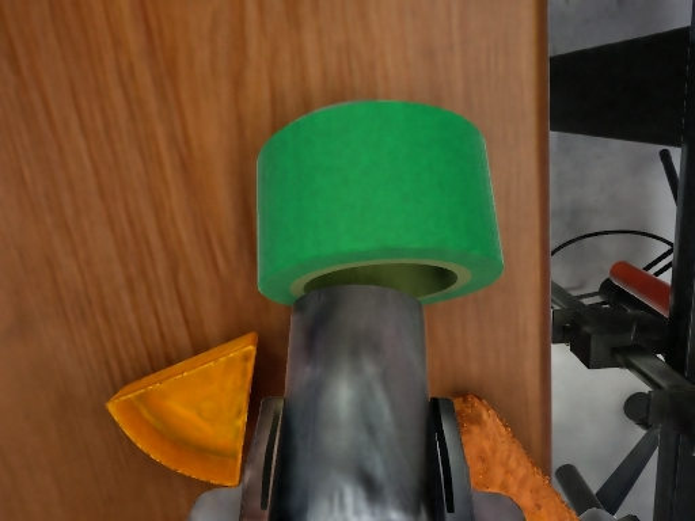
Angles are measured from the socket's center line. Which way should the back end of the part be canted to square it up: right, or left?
It should be canted right.
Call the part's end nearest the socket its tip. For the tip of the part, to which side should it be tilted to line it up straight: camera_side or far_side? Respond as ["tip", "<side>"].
["tip", "camera_side"]
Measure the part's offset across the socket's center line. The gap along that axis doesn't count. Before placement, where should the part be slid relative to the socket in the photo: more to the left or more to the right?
It should be slid more to the right.
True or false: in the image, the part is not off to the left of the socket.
False
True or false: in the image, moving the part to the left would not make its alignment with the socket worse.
False
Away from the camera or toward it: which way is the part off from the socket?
away
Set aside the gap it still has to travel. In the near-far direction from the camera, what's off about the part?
It's too far from the camera.
